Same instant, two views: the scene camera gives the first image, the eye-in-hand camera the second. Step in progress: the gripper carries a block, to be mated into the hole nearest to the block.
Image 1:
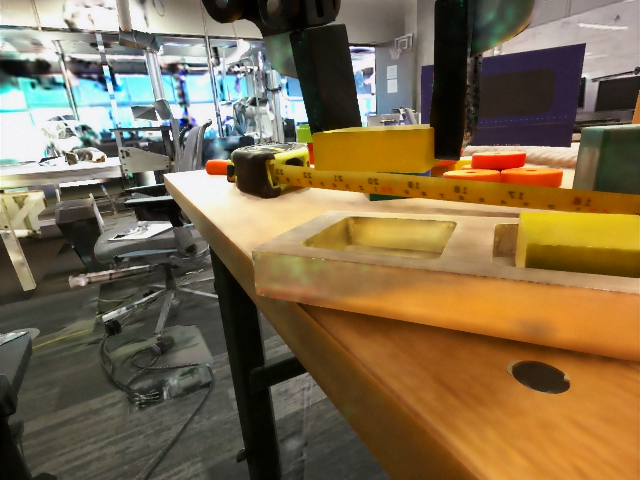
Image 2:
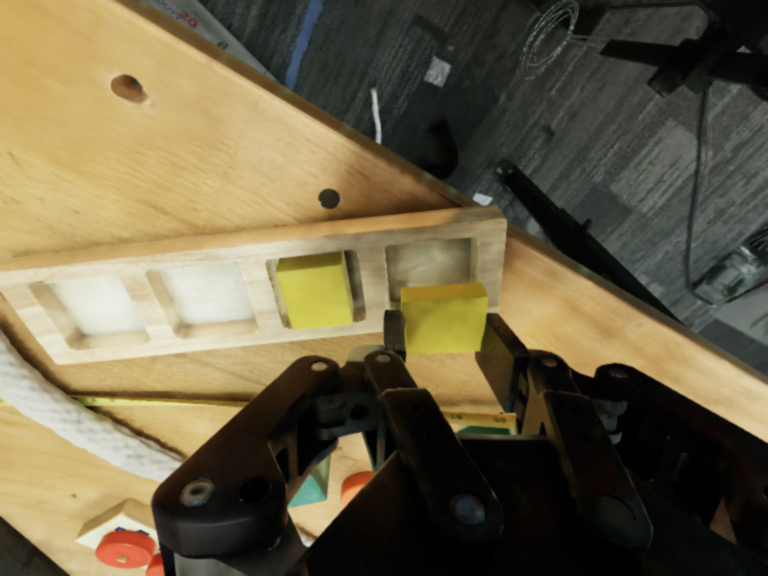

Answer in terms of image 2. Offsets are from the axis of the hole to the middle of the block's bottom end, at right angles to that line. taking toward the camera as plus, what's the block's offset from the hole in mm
-2.4 mm
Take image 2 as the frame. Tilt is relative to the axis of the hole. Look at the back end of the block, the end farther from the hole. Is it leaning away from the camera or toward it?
Toward it
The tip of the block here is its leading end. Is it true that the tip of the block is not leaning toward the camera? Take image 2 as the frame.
Yes
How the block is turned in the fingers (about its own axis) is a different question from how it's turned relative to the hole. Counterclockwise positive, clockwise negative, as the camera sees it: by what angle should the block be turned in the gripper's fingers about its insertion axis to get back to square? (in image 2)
-6.6°
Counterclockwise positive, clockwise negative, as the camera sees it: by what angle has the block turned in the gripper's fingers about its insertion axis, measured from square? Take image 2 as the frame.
6.6°
